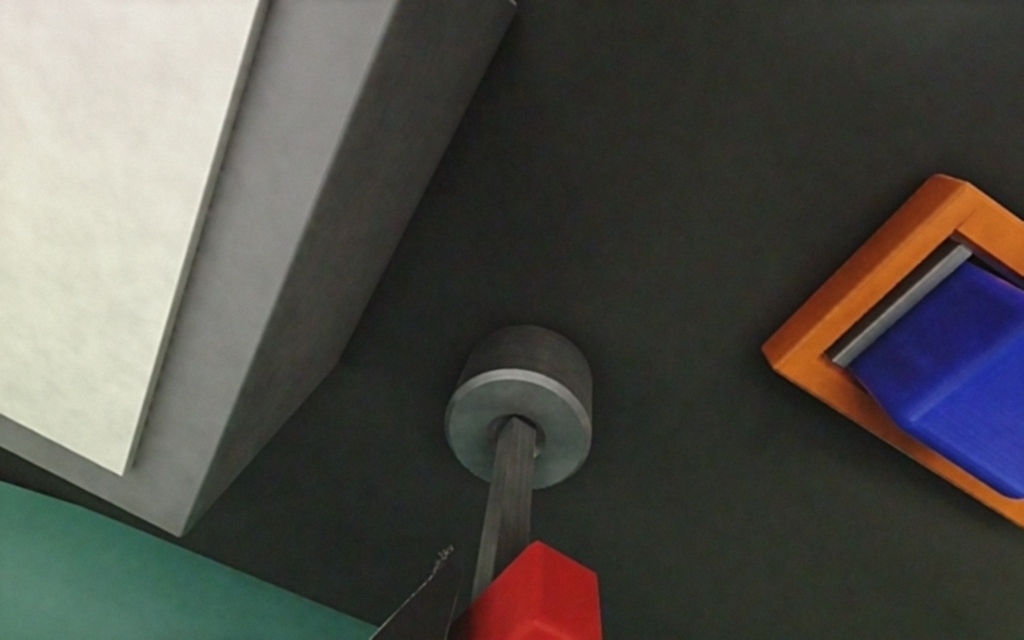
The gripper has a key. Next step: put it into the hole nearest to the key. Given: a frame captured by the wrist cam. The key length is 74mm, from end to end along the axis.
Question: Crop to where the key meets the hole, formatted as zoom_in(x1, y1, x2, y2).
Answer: zoom_in(420, 340, 610, 530)
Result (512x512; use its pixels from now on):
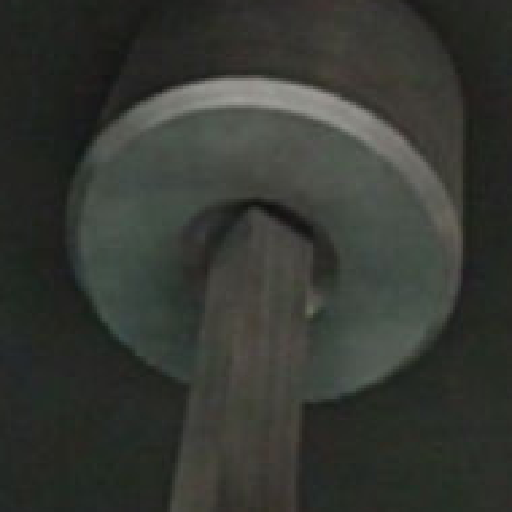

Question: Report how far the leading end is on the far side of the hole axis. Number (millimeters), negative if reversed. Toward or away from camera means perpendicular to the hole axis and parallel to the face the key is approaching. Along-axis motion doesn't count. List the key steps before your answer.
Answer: Leading end at (263, 246), hole at (257, 262)
Gap along the axis ≈ 2.4 mm
Pushed straight in, it lands at (266, 231)
Its miss has a component of 31.6 px to the near side
Scale that way ≈ 7.4 px/mm
Offset = 31.6 / 7.4 = 4.3 mm
Final answer: -4.3

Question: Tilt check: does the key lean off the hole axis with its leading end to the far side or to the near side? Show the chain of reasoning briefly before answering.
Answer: Leading end at (263, 246)
30 mm back along its center line: (238, 454)
If it were straight, that would be at (215, 461)
The difference has a component of 10.7 px to the near side
At about 8.45 px/mm, that's 10.7 / 8.45 = 1.3 mm
Its rear end leans asin(1.3 / 30) = 2° that way, so its leading end points to the far side
Final answer: Far side
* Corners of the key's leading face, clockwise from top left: (252, 201), (315, 240), (272, 289), (210, 251)
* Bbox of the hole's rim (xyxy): [183, 200, 332, 321]
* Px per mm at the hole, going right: 9.2
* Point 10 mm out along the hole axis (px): (244, 324)
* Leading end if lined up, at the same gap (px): (254, 276)
